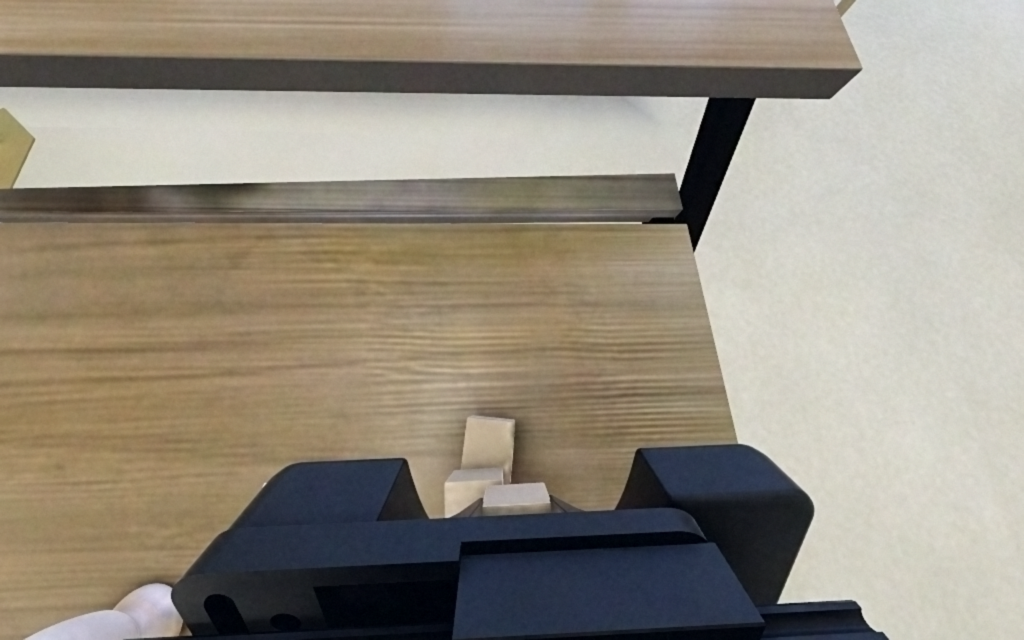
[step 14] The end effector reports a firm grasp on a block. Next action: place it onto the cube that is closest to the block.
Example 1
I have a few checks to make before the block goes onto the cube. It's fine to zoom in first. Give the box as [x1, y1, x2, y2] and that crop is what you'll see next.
[380, 360, 630, 610]
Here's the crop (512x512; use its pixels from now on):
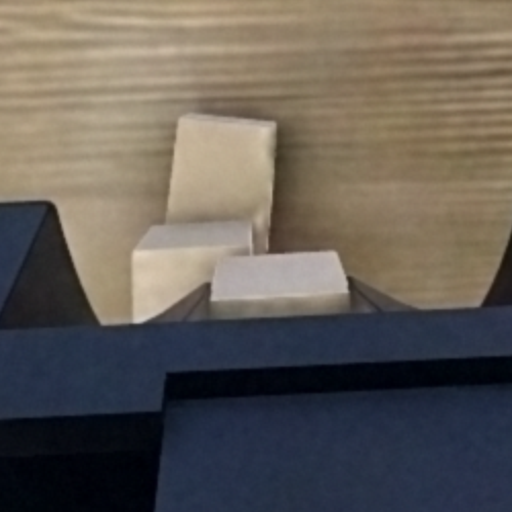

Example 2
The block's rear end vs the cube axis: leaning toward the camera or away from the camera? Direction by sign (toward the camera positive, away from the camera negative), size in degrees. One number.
-1.5
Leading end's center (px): [279, 321]
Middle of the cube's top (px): [193, 314]
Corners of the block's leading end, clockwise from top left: [216, 256], [337, 250], [345, 388], [219, 395]
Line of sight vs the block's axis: 19.4°
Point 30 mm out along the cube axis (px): [179, 369]
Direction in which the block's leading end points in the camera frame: [-0.02, 0.22, 0.98]
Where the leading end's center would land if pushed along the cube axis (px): [279, 318]
